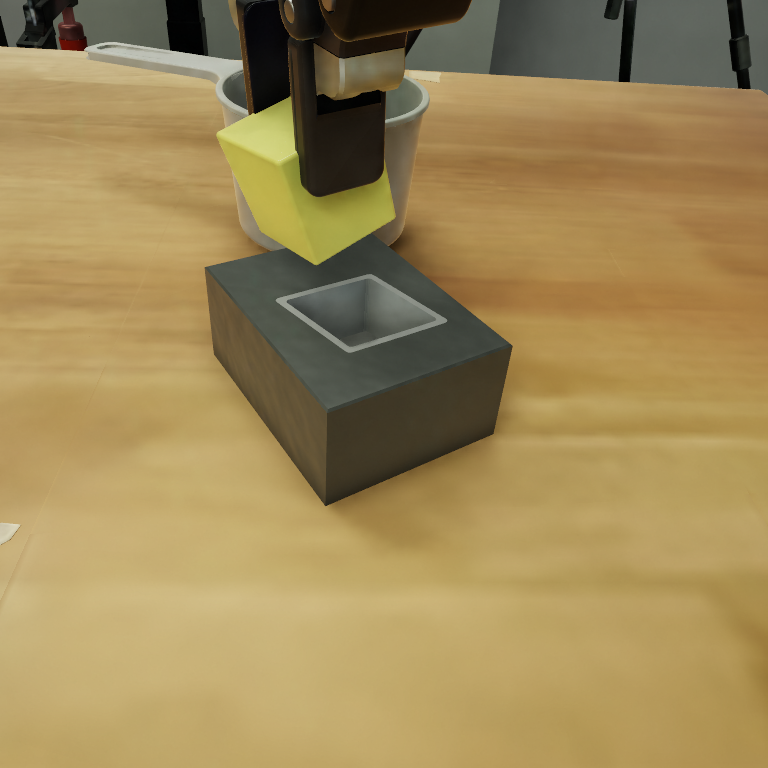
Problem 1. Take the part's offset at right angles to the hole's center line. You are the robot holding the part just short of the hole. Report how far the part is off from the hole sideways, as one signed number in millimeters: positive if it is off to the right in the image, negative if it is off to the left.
-11 mm
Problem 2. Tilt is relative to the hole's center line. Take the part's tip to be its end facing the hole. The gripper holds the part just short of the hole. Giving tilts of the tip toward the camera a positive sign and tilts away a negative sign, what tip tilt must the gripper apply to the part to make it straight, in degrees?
+11°
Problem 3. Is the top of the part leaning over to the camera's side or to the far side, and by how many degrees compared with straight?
To the camera's side, 11 degrees.
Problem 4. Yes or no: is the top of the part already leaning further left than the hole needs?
yes
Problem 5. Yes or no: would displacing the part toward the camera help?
Yes
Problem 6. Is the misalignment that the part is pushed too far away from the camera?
Yes
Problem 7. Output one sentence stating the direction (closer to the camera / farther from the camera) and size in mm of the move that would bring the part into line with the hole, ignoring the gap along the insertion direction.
Move it 14 mm closer to the camera.
